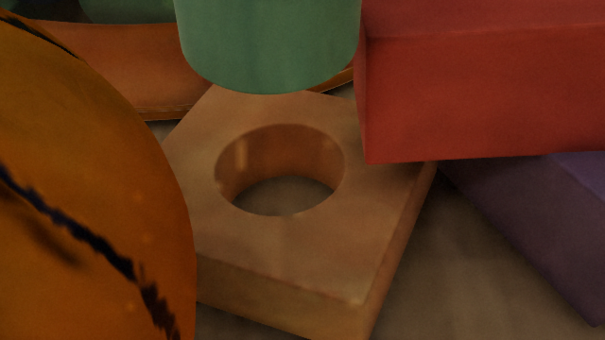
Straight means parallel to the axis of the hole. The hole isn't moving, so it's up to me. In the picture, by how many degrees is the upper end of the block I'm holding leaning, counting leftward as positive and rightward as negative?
-2°
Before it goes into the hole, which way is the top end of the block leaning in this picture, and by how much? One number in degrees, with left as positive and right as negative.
-2°
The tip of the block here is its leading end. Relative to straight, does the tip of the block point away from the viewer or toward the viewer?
away
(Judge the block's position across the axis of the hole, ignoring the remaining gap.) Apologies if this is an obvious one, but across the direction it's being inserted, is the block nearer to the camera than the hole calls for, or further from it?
nearer
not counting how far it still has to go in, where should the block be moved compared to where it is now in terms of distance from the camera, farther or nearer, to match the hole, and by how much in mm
farther, 18.9 mm
